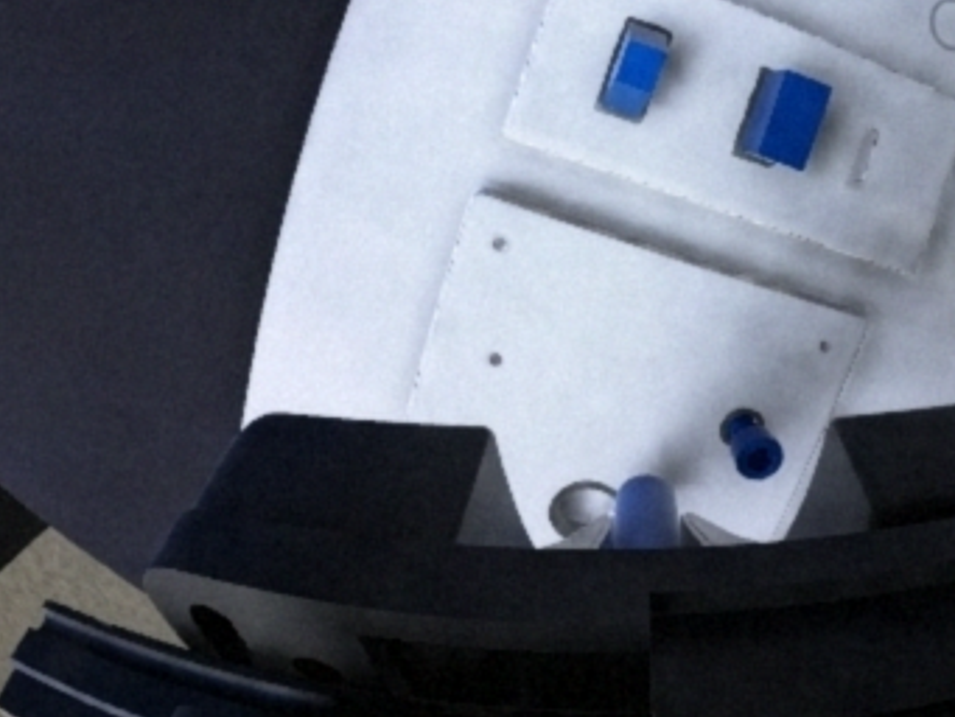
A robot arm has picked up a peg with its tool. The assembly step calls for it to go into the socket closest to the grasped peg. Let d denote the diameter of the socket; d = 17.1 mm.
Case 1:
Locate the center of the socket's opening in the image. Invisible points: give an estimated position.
(588, 514)
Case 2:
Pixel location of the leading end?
(645, 501)
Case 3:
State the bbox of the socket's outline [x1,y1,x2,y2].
[557, 489, 618, 538]
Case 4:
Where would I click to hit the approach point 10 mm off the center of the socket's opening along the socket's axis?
(589, 534)
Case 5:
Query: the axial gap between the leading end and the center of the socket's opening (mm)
9.3
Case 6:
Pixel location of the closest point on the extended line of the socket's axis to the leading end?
(589, 532)
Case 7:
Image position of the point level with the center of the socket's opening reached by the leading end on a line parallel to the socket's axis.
(641, 483)
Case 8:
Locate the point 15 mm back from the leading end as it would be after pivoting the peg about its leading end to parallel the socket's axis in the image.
(652, 532)
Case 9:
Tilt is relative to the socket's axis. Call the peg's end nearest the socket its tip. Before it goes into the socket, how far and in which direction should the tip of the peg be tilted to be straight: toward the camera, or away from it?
11.1° toward the camera
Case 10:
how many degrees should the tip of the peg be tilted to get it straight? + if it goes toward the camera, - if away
+11.1°
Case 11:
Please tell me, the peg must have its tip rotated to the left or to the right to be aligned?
To the left.
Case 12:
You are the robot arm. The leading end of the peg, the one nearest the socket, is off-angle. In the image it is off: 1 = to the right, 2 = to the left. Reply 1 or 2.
1
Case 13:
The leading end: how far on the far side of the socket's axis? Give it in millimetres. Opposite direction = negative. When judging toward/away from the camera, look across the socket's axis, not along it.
-7.7
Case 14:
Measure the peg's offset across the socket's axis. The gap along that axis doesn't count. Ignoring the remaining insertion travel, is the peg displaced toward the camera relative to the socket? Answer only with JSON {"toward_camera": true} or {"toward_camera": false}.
{"toward_camera": true}
